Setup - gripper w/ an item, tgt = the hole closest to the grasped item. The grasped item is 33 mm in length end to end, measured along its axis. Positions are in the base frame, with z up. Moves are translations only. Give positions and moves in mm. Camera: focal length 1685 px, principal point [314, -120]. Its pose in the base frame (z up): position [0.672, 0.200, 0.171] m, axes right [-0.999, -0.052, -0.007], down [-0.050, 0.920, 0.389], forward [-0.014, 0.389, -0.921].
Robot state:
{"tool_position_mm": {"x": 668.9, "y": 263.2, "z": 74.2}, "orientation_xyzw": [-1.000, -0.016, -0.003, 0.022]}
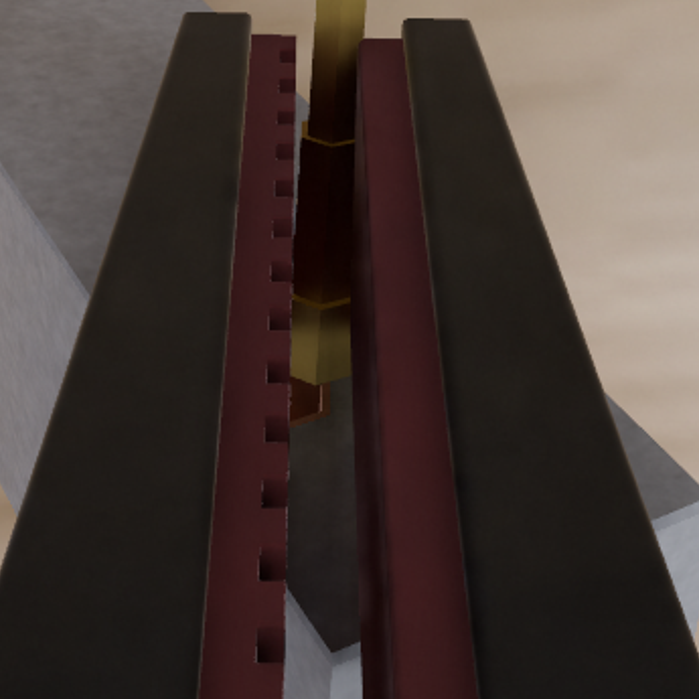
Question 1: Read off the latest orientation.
[-1.000, -0.016, -0.003, 0.022]
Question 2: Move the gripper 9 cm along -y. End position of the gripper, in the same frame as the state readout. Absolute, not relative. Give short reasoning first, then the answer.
Now at {"x": 668.9, "y": 263.2, "z": 74.2}
Move by {"x": 0.0, "y": -90.0, "z": 0.0}
x: 668.9 + 0.0 = 668.9
y: 263.2 - 90.0 = 173.2
z: 74.2 + 0.0 = 74.2
Final answer: {"x": 668.9, "y": 173.2, "z": 74.2}
